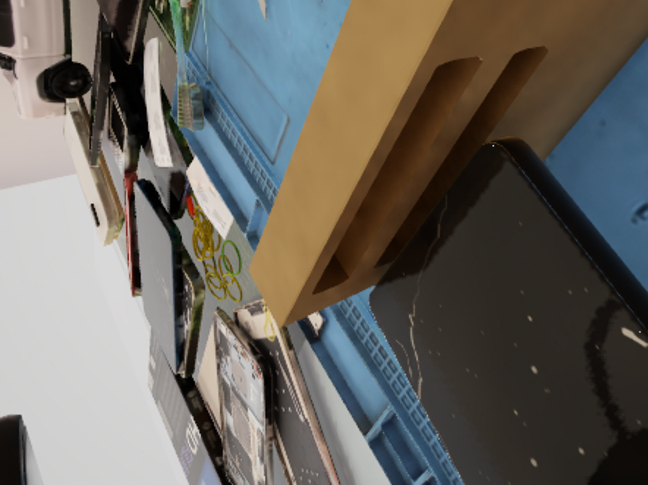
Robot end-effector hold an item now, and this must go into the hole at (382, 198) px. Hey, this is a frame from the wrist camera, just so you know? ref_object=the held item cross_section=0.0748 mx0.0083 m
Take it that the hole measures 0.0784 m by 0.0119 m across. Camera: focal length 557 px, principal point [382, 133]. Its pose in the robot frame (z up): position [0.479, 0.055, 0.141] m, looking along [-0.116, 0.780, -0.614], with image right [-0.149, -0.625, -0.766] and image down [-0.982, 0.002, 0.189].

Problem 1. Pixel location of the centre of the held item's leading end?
[426, 225]
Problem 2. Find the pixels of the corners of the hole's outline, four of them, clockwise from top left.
[439, 62], [487, 54], [347, 280], [309, 297]
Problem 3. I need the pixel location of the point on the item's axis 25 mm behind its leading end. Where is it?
[484, 315]
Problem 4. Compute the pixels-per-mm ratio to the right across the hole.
4.7
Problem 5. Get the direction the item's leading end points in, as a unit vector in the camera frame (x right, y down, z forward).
[-0.49, -0.74, 0.46]
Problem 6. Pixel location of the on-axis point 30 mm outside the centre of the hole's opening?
[467, 318]
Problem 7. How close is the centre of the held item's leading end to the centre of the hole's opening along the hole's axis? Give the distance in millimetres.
3.9 mm
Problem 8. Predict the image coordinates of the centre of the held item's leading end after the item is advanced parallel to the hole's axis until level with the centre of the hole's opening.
[418, 213]
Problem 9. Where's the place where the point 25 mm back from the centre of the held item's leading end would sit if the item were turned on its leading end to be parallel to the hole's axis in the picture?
[490, 312]
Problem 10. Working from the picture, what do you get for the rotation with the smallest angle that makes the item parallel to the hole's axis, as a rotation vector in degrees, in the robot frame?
[2, -2, 2]
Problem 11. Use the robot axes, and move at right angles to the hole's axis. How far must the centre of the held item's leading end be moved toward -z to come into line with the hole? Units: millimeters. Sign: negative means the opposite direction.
-18.3
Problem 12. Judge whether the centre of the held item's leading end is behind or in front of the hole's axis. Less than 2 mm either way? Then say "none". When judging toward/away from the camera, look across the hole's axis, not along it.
behind
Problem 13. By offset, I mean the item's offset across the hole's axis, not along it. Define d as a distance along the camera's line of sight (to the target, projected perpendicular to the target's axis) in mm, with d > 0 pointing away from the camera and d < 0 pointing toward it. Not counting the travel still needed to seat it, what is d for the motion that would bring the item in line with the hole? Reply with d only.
-22.7
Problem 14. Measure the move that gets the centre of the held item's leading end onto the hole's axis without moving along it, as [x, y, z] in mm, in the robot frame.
[9.8, -10.4, 18.3]
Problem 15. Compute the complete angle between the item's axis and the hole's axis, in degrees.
3
